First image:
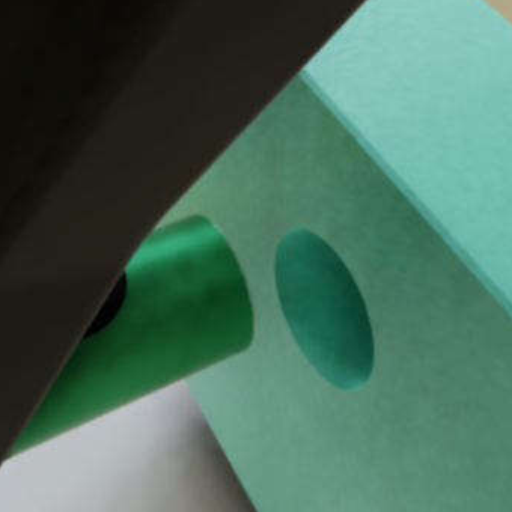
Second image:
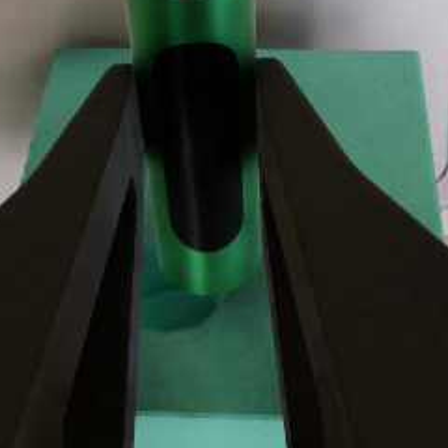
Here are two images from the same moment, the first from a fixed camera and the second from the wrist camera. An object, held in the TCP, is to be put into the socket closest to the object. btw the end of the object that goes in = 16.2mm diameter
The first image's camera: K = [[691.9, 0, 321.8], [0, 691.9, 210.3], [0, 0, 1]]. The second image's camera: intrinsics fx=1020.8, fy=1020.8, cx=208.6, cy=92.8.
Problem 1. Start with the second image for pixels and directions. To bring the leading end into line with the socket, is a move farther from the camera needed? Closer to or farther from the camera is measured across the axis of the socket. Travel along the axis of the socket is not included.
Yes
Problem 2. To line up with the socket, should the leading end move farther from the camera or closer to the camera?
Farther
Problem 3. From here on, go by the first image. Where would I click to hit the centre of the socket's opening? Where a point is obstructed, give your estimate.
[320, 309]
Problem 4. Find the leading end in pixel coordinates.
[222, 280]
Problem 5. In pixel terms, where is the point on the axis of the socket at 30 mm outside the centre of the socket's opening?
[53, 427]
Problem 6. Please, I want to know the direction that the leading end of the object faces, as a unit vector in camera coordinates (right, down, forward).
[0.81, -0.29, 0.51]
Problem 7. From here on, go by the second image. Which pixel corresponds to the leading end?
[209, 256]
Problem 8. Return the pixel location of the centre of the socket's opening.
[168, 281]
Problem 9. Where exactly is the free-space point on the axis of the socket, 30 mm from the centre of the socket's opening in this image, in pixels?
[153, 155]
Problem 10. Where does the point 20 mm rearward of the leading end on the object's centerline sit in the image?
[202, 169]
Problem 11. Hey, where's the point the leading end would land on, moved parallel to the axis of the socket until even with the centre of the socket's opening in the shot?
[211, 290]
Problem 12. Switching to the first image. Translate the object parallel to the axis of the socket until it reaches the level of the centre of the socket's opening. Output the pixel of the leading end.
[289, 255]
